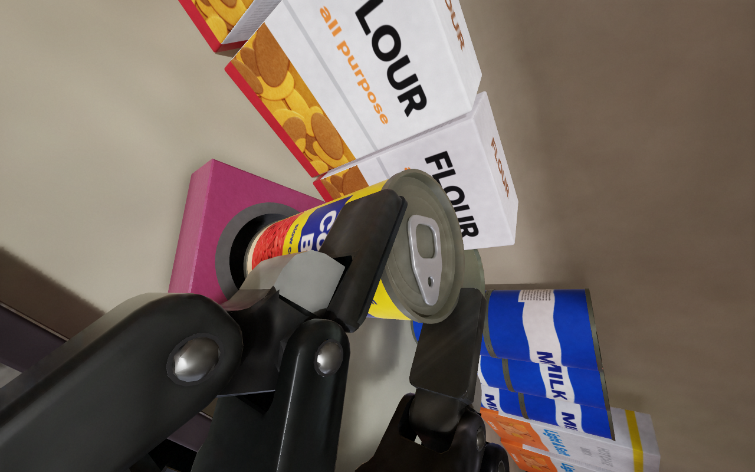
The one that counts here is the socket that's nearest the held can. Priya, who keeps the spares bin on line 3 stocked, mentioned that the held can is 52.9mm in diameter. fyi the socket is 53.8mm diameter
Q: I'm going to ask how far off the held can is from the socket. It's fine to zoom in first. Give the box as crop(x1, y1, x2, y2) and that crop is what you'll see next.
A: crop(160, 120, 510, 470)
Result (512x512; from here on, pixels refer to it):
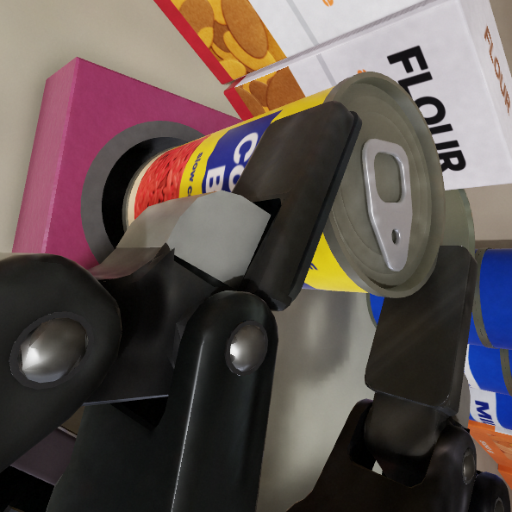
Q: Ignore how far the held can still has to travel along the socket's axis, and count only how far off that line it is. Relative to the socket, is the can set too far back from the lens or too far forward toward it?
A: Too far back from the lens, 5.1 mm.
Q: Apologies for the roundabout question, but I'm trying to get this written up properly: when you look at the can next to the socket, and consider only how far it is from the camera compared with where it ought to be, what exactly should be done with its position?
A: Move it closer to the camera
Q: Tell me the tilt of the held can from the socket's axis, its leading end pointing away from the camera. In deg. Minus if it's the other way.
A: +4
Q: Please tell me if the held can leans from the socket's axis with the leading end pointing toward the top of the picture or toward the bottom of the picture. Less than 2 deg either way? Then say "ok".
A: ok
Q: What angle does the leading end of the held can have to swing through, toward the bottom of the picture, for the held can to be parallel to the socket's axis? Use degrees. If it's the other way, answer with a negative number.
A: -1
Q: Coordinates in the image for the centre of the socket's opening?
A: (174, 205)
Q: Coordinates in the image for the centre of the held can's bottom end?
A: (192, 212)
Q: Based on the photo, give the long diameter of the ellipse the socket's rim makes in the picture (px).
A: 140
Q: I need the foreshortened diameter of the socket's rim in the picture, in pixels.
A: 127
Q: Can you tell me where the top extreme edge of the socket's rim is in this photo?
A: (167, 136)
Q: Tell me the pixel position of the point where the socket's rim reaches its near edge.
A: (101, 213)
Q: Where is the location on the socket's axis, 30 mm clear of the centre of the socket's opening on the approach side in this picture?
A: (223, 198)
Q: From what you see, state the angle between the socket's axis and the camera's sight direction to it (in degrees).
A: 32
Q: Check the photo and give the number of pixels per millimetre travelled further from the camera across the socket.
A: 2.3
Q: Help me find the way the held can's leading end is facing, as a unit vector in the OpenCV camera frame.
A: [-0.74, 0.15, 0.66]
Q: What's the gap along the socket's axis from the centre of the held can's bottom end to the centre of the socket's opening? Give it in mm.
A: 3.6 mm
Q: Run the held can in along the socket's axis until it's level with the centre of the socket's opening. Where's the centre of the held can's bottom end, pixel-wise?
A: (187, 213)
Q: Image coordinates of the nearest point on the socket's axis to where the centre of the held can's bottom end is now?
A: (179, 204)
